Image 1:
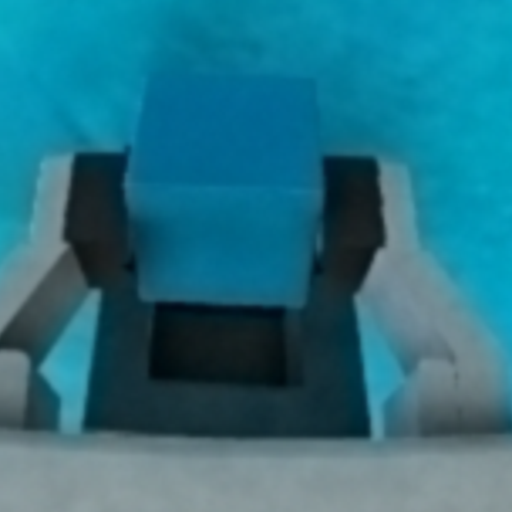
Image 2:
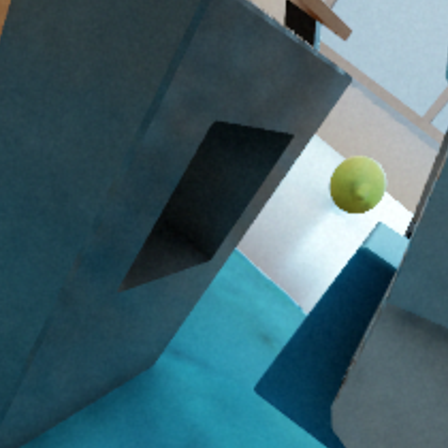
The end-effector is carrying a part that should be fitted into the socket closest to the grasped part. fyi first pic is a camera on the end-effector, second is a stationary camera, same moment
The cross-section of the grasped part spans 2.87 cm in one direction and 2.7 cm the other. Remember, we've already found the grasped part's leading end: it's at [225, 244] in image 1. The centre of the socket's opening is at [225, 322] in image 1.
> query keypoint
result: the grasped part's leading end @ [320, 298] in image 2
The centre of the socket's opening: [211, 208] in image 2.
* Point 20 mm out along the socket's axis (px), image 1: [236, 258]
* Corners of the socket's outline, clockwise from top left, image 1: [155, 263], [296, 272], [304, 387], [144, 378]
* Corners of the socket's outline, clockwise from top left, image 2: [214, 119], [295, 134], [210, 260], [115, 294]
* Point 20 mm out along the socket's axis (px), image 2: [301, 287]
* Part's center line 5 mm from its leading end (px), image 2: [345, 316]
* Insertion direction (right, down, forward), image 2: [-0.72, -0.67, 0.16]
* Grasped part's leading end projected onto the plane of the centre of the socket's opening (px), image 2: [217, 208]
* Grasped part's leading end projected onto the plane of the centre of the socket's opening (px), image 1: [214, 320]

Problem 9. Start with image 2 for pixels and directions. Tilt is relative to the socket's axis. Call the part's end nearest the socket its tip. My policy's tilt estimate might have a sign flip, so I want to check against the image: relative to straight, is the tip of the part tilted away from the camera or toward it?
The tip is tilted toward the camera.

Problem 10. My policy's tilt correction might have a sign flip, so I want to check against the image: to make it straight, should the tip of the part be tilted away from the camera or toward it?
The tip should be tilted away from the camera.

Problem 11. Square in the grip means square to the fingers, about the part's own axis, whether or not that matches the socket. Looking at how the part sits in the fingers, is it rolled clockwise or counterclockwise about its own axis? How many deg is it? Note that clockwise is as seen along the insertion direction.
Clockwise, 1.9°

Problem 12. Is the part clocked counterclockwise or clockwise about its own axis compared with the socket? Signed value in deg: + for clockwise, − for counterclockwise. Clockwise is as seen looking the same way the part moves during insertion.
1.9

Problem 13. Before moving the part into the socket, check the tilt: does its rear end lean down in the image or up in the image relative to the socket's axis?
Up

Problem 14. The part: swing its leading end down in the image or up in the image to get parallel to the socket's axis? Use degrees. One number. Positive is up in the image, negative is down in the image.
5.3

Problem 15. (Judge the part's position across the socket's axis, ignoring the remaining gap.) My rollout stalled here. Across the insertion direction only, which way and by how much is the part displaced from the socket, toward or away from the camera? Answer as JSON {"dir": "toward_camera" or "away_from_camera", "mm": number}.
{"dir": "away_from_camera", "mm": 2.3}

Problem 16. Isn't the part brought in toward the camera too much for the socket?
No
